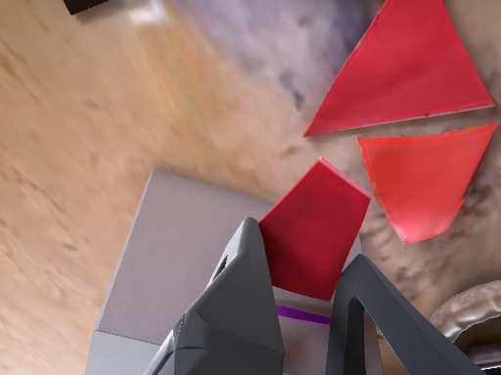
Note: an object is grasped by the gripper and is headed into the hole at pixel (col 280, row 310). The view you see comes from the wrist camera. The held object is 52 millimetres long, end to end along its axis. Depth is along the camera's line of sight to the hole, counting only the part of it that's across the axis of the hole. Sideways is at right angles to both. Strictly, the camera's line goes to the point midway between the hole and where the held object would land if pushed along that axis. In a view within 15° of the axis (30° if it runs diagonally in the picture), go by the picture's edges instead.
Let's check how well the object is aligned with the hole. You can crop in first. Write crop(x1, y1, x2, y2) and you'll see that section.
crop(110, 65, 420, 375)
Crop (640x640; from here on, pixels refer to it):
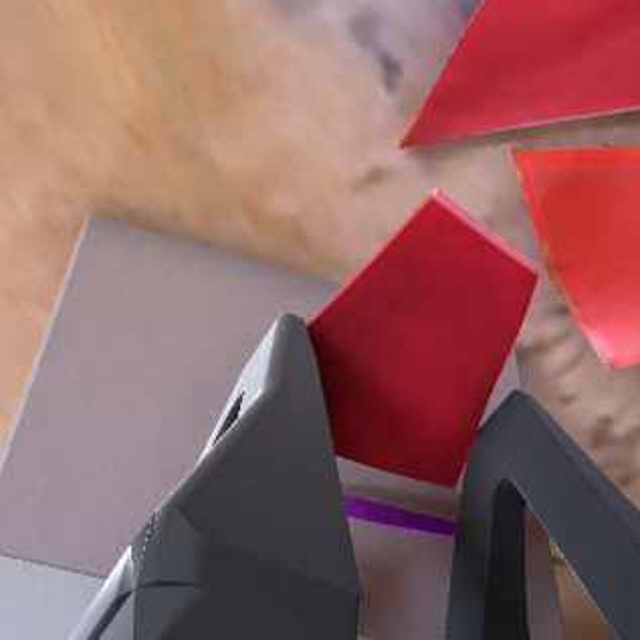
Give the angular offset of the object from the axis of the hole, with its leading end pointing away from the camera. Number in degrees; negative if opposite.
-3
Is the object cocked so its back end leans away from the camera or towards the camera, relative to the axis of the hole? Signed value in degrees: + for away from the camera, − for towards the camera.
+3
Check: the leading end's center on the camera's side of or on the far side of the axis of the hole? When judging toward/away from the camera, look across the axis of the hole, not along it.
camera's side
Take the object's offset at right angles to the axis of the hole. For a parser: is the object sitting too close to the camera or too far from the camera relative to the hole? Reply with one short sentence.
It is too close to the camera.
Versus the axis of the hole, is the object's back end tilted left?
no
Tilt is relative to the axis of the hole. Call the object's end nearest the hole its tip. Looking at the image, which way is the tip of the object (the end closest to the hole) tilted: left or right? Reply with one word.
left
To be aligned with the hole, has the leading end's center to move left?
no
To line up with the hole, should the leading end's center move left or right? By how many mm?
6.0 mm right
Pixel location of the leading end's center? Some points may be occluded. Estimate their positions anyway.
(339, 455)
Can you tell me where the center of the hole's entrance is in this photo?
(353, 507)
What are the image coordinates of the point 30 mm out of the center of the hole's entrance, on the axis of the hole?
(413, 388)
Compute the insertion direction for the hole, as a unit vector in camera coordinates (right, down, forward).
[-0.29, 0.77, 0.57]
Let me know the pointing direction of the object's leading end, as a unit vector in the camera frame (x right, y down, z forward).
[-0.39, 0.75, 0.53]
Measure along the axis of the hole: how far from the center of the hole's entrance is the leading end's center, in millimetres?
14.6 mm
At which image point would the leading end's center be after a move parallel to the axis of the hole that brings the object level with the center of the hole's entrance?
(313, 510)
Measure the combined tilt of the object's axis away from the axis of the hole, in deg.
6
